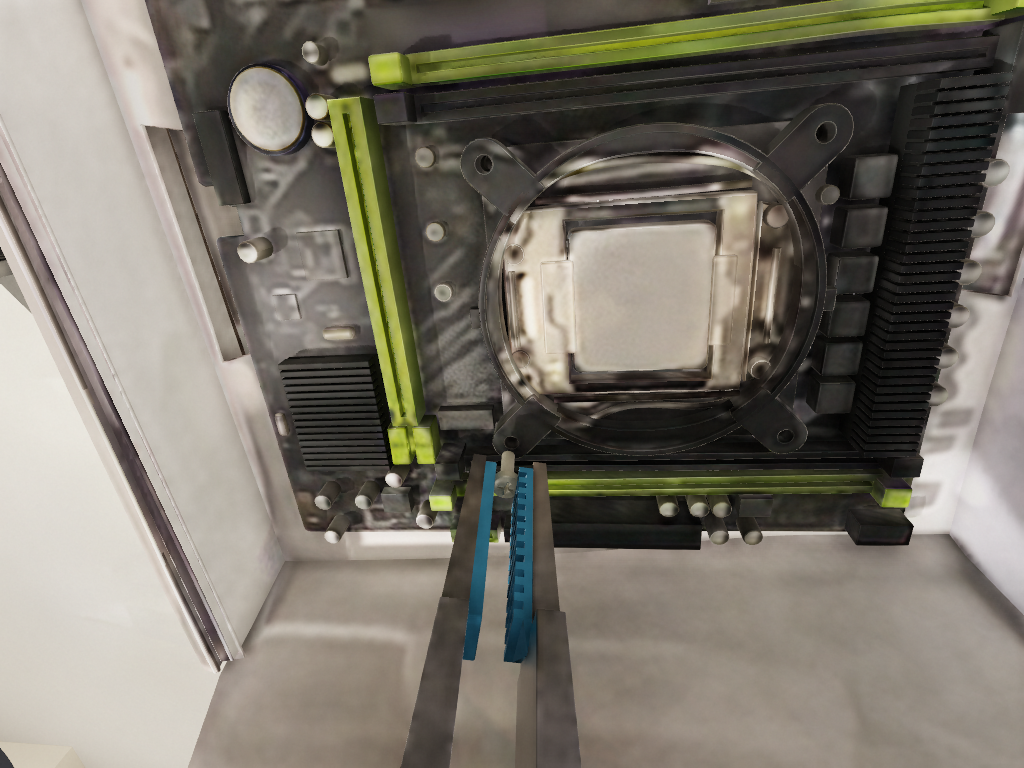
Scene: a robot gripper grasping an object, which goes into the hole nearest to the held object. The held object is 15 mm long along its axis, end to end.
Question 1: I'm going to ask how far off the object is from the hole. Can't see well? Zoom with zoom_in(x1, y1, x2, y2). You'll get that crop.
zoom_in(440, 420, 540, 520)
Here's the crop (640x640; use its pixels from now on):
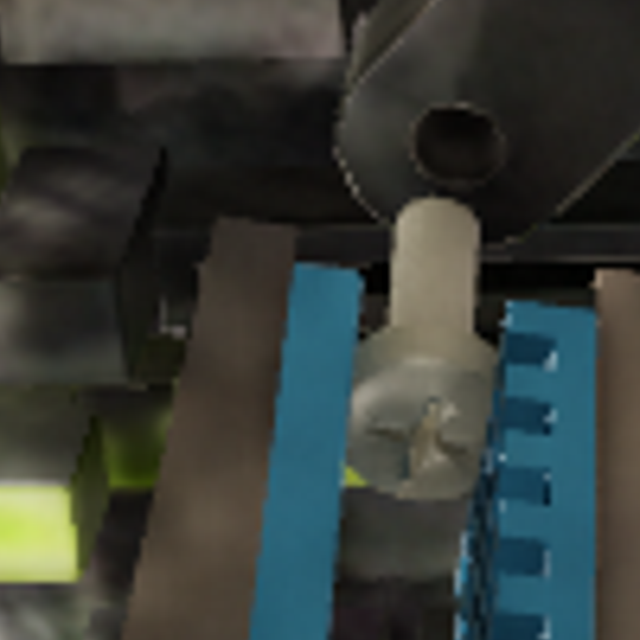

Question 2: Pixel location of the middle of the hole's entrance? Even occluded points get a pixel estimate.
(457,146)

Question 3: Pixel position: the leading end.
(437,225)

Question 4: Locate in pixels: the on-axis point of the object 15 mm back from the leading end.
(423,437)

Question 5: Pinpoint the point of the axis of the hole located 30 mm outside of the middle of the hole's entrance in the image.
(375,530)

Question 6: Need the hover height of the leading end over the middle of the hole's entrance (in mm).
2.1 mm

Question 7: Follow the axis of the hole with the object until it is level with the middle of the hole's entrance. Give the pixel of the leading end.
(442,202)

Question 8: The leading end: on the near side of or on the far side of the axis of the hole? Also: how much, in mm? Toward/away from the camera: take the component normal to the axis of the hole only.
far side, 3.3 mm

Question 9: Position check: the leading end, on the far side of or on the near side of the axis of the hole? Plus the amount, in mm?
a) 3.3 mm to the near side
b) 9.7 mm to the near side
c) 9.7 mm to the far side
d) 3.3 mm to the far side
d

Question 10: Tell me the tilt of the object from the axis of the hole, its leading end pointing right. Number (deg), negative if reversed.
-5.1

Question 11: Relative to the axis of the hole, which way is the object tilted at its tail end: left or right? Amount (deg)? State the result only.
right, 5.1 degrees

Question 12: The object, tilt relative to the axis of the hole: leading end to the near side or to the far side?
near side

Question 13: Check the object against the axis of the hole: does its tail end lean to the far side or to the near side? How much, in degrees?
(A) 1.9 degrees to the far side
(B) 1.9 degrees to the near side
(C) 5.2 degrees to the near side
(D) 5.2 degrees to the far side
D

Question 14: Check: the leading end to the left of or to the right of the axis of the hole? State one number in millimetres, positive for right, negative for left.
-0.2

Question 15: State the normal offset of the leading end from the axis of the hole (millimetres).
3.3 mm
